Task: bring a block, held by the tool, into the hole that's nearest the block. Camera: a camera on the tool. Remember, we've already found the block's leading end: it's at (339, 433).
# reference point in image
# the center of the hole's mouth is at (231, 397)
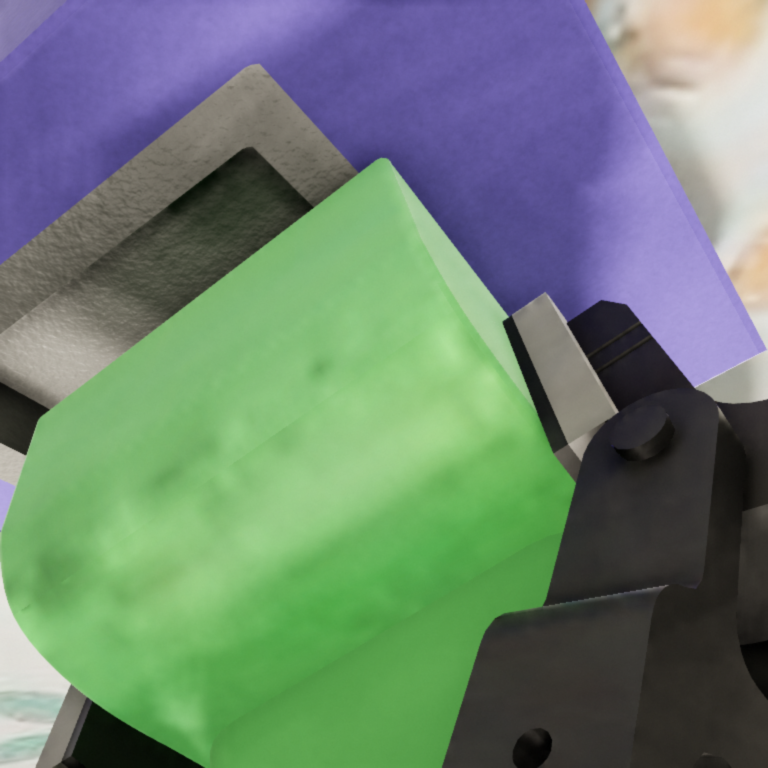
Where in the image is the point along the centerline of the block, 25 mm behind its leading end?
(357, 551)
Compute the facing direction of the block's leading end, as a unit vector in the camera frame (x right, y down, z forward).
[-0.13, -0.56, 0.82]
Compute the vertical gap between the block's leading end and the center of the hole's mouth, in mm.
10.3
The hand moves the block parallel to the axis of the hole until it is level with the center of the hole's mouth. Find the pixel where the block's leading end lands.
(331, 383)
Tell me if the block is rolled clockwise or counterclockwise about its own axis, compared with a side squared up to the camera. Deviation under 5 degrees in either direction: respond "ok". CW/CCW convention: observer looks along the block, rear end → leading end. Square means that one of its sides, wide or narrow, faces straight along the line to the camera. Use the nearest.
counterclockwise
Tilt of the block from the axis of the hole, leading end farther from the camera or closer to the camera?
farther
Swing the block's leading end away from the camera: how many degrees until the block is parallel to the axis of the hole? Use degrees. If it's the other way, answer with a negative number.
-14
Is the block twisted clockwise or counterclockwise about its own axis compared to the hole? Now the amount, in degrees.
1 degree clockwise
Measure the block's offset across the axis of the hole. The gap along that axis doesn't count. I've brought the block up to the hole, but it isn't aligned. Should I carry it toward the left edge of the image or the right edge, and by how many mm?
The left edge, 15.8 mm
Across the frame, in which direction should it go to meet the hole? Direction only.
left
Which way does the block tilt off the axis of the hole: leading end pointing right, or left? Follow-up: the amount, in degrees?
2 degrees right
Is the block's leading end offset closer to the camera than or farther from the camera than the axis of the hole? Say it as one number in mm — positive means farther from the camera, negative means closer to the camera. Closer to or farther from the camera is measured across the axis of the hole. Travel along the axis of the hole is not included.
-0.6
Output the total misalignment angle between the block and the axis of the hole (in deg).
14
